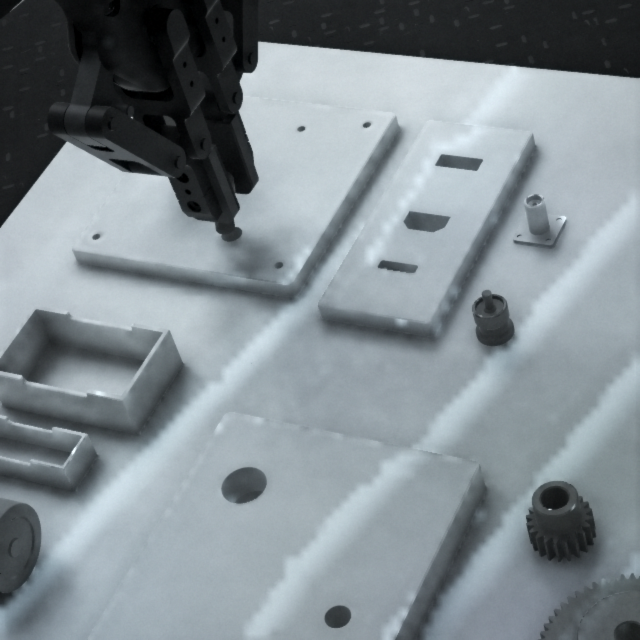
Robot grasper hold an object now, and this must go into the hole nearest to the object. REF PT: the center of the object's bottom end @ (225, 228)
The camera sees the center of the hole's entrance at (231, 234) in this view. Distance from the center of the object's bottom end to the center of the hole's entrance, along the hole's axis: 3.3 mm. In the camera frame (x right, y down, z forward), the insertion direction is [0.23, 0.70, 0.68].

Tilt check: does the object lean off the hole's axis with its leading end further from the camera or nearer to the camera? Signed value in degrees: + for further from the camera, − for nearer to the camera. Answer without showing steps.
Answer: 6

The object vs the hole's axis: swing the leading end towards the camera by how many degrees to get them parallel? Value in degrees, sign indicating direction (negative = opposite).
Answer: 6

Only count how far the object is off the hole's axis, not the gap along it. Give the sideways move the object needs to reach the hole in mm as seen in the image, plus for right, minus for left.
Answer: +1.6 mm

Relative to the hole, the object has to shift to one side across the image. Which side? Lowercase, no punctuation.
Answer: right

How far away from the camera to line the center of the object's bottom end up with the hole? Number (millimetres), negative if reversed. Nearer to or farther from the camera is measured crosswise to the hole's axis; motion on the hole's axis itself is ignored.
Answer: -1.1

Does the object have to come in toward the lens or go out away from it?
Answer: in
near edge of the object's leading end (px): (227, 234)
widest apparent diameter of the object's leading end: 19 px
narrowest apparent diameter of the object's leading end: 14 px
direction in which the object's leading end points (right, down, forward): [0.07, 0.66, 0.75]
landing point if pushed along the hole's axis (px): (227, 233)
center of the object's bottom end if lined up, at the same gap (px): (229, 228)
